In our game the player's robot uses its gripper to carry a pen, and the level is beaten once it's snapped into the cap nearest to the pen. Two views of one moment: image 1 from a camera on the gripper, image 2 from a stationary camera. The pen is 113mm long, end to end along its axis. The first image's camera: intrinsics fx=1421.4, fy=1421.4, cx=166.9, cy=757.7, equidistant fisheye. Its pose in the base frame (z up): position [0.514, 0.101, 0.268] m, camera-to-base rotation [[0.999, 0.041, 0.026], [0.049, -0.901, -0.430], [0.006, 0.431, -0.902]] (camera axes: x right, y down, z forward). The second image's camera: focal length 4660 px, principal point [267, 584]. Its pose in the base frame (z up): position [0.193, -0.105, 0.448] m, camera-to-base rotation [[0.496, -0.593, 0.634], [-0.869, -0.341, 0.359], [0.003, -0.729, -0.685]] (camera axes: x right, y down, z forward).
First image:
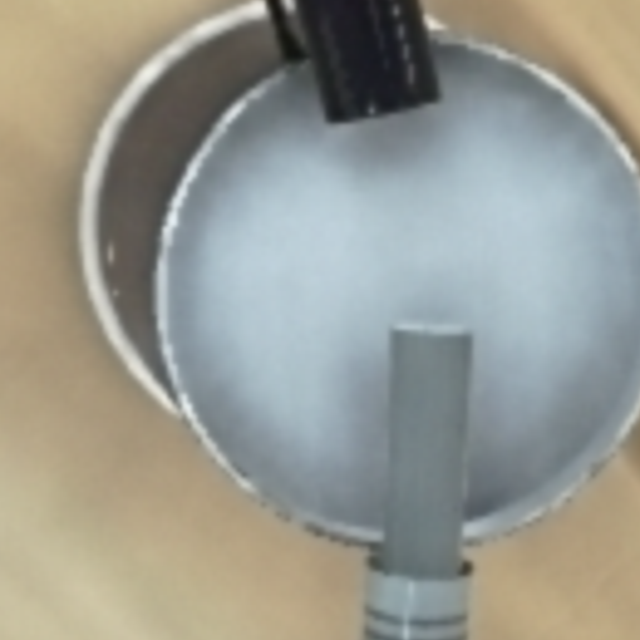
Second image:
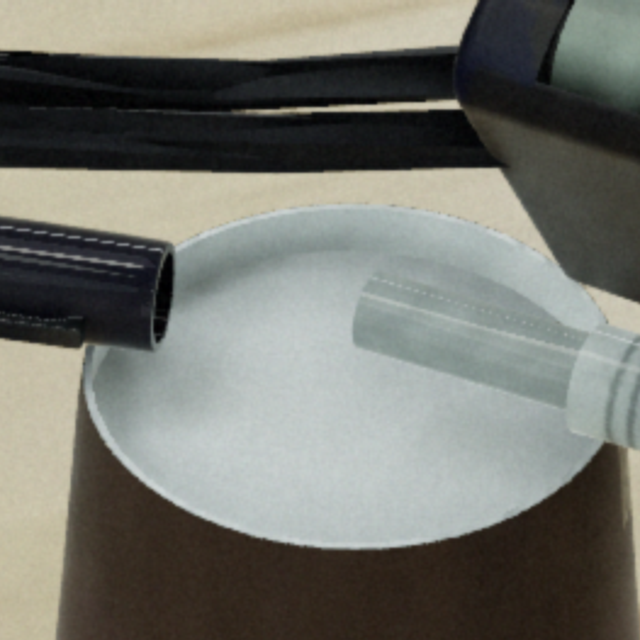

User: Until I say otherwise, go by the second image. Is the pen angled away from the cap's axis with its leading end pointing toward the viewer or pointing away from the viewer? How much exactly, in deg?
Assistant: 13° away
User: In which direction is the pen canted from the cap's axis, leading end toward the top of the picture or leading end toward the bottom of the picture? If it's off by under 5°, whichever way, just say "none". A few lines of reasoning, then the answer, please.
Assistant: Leading end at [370, 310]
20 mm back along its center line: [534, 359]
If it were straight, that would be at [548, 336]
The difference has a component of 24.8 px toward the bottom of the picture
At about 9.13 px/mm, that's 24.8 / 9.13 = 2.7 mm
Its back end leans asin(2.7 / 20) = 8° that way, so its leading end points toward the top of the picture
Answer: Up
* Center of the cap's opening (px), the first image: [385, 112]
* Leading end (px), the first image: [432, 328]
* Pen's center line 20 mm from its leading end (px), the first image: [423, 507]
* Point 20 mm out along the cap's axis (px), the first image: [426, 290]
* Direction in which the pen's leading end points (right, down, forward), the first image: [0.00, -0.92, -0.40]
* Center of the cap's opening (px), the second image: [163, 297]
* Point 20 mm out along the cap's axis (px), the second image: [338, 323]
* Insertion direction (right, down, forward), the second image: [-0.98, -0.15, 0.14]
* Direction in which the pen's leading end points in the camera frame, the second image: [-0.89, -0.29, 0.35]
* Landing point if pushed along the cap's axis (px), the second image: [162, 279]
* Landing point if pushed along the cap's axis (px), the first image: [382, 114]
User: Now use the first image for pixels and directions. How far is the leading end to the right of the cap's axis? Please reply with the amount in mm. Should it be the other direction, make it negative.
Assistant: -0.3
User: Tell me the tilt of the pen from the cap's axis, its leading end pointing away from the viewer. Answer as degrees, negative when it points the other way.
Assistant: 5
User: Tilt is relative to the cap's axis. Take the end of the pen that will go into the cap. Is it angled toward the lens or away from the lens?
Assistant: Away from the lens
